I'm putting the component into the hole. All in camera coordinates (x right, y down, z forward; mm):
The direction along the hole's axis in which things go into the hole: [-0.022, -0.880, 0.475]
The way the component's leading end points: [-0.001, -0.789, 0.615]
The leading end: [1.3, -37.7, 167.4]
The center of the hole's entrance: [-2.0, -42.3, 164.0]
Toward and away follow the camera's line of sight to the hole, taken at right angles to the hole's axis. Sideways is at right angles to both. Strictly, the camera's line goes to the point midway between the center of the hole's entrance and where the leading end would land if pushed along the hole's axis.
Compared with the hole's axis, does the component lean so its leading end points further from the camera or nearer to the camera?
further
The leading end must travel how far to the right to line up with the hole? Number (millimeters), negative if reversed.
-3.1
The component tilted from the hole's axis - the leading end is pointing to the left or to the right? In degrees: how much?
right, 1°
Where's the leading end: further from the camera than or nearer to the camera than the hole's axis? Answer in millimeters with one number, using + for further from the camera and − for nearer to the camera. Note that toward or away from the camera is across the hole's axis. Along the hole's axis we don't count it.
5.3
